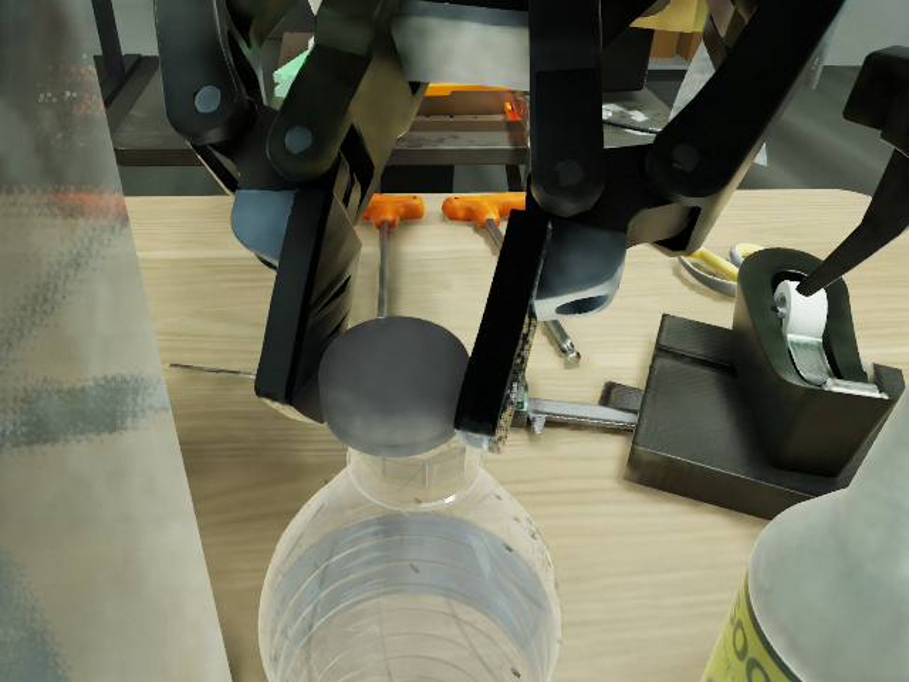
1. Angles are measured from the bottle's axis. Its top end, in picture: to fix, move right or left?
right
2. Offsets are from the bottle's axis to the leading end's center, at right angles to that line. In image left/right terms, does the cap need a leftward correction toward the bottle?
No
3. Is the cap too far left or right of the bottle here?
left
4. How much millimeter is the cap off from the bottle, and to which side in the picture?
3.4 mm to the left
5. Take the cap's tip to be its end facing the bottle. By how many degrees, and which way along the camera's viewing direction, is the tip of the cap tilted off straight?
7.9° away from the camera
